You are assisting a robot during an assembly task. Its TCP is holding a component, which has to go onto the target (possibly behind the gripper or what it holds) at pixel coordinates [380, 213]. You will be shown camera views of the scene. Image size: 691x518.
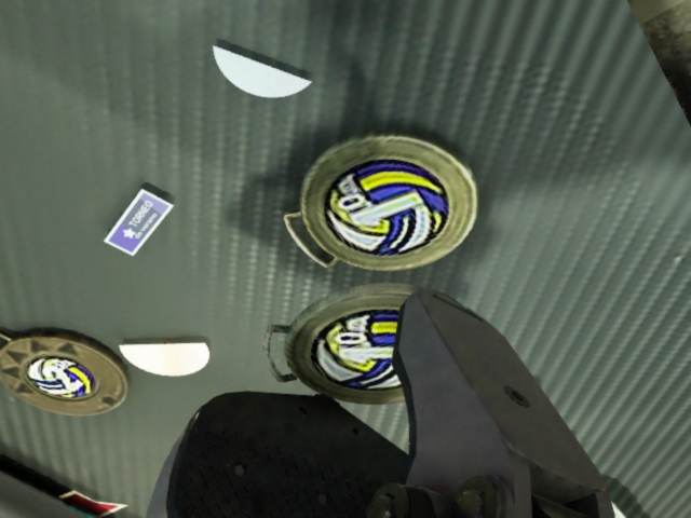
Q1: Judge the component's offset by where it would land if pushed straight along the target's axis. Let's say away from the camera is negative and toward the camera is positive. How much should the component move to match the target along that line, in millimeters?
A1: +10 mm

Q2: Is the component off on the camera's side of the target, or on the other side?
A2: the other side

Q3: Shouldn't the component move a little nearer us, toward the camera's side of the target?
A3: Yes

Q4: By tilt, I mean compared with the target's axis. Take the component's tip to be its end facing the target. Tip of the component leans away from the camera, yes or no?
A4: No

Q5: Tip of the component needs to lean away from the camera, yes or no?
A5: Yes

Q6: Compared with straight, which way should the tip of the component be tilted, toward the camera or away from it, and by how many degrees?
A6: Away from the camera, 3°

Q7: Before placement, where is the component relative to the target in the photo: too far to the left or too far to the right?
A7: It's too far to the left.

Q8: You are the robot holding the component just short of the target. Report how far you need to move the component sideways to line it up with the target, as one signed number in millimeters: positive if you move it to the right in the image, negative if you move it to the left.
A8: +2 mm

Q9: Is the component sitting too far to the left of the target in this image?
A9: Yes

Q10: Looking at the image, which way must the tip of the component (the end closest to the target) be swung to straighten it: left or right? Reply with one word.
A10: right

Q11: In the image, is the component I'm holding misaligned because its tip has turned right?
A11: No
